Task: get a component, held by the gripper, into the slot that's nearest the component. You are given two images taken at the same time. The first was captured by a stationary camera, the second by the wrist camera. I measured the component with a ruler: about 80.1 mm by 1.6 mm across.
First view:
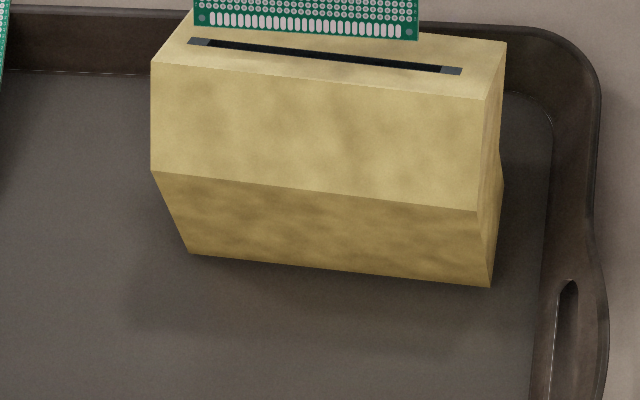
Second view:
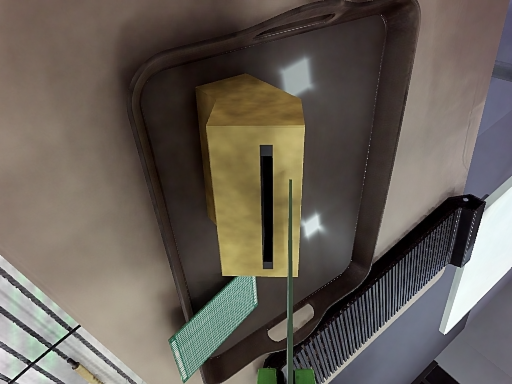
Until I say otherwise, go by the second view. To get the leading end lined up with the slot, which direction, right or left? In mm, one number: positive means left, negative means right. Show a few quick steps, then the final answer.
Leading end at [289, 232], slot at [267, 214]
Gap along the axis ≈ 13.5 mm
Pushed straight in, it lands at [289, 219]
Its miss has a component of 21.8 px right
Scale that way ≈ 1.54 px/mm
Offset = 21.8 / 1.54 = 14.2 mm
Answer: +14.2

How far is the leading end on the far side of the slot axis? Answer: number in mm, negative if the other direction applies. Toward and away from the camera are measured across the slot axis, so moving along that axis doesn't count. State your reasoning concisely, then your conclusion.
The second view: leading end at [289, 232], slot at [267, 214]
The first view: leading end at [305, 33], slot at [323, 55]
Let g be the gap along the axis, d the offset away from the second view's camera, and s the offset to the right in the second view
s ≈ 14.2 mm
In the second view it looks 10.8 mm out along the axis: 0.6 g + 0.8 d - 0.04 s = 10.8
In the first view it looks 7.6 mm out along the axis: 0.93 g + 0.07 d - 0.37 s = 7.6
Solving: g = 13.5 mm, d = 4.1 mm
Answer: +4.1

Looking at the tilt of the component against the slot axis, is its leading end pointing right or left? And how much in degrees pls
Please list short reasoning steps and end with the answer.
Leading end at [289, 232]
50 mm back along its center line: [289, 297]
If it were straight, that would be at [291, 295]
The difference has a component of 2.5 px left
At about 1.95 px/mm, that's 2.5 / 1.95 = 1.3 mm
Its tail end leans asin(1.3 / 50) = 1° that way, so its leading end points right
Answer: right, 1°

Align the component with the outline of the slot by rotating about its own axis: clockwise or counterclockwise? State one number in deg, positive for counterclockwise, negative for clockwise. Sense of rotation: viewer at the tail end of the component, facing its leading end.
0

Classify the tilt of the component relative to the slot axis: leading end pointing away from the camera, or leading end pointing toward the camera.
toward

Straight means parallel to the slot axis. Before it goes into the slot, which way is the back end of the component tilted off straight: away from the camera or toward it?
The back end is tilted 2° away from the camera.
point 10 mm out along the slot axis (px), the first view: [324, 29]
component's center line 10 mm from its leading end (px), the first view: [304, 5]
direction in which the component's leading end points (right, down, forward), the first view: [0.00, 0.91, 0.40]
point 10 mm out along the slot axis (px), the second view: [266, 223]
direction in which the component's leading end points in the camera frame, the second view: [0.07, -0.59, 0.81]
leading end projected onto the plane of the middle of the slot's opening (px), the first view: [303, 69]

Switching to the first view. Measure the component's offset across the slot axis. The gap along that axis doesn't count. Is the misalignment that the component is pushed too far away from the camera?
No

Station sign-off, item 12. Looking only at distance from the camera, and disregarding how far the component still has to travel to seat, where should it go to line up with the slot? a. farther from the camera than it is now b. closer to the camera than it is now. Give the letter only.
a

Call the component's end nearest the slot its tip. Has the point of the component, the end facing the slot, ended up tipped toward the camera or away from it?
Toward the camera

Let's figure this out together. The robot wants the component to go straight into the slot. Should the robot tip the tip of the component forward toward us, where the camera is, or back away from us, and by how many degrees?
Back away from us, 2 degrees.
